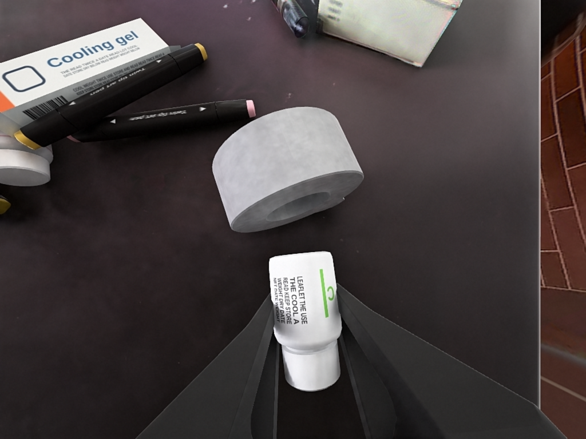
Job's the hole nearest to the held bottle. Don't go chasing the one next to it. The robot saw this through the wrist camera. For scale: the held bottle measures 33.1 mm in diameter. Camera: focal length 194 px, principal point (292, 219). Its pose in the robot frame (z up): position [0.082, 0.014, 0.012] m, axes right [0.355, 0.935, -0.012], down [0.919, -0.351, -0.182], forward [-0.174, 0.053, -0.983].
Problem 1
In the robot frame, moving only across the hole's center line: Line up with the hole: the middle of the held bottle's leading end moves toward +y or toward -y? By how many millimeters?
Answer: 8.8 mm +y

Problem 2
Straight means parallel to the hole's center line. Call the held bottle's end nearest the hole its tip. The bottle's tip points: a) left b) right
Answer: b

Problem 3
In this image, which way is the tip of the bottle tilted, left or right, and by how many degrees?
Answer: Right, 15 degrees

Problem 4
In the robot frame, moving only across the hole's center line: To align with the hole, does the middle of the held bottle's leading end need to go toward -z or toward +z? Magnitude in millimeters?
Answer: Hard to tell from this view: probably between 8.0 mm -z and 2.0 mm +z. A closer look or another angle would help.

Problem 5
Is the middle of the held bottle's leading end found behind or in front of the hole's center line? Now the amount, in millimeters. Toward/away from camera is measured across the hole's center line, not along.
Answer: Can't tell exactly from this view: probably between 10.0 mm in front and 1.0 mm behind. A closer look or another angle would help.

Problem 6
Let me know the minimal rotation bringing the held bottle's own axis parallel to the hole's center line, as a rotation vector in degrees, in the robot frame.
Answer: [0, 1, 15]

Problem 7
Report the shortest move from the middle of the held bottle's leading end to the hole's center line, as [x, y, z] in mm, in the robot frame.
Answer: [0.0, 8.8, -4.0]

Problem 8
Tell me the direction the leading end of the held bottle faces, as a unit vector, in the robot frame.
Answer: [-0.97, 0.26, -0.02]

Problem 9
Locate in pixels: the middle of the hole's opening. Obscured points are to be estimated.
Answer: (298, 208)

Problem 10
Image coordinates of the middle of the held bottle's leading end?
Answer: (299, 254)

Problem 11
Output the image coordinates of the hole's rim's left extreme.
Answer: (266, 220)

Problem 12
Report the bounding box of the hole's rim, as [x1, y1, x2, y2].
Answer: [266, 192, 330, 221]

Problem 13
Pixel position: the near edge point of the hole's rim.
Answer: (296, 199)

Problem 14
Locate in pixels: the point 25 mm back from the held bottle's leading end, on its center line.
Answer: (305, 304)

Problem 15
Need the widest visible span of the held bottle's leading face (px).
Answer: 61

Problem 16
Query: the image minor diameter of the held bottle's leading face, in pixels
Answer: 2

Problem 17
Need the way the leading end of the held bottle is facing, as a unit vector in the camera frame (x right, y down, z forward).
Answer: [-0.10, -0.97, 0.20]

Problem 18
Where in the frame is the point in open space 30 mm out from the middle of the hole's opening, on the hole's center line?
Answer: (318, 257)

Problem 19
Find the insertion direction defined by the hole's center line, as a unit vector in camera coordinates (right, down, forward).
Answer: [-0.35, -0.92, 0.17]

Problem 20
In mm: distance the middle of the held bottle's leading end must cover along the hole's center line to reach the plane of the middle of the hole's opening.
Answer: 24.5 mm

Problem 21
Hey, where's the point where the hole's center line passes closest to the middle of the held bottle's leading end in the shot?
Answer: (314, 248)

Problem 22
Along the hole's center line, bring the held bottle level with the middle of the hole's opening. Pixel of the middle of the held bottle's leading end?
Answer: (283, 211)
